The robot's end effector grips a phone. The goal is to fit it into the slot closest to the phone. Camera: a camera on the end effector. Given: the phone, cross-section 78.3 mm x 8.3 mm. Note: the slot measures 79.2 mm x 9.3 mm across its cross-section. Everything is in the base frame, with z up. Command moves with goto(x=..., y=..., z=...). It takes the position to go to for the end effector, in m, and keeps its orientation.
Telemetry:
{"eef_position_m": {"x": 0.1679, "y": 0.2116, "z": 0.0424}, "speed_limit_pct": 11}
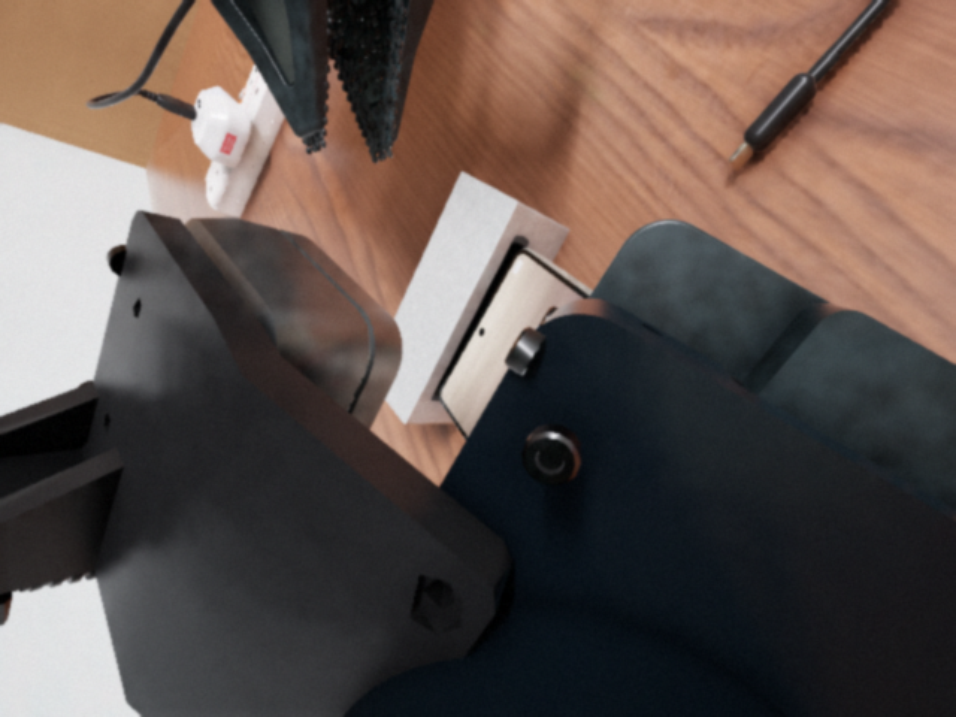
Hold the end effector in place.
goto(x=0.1679, y=0.2116, z=0.0424)
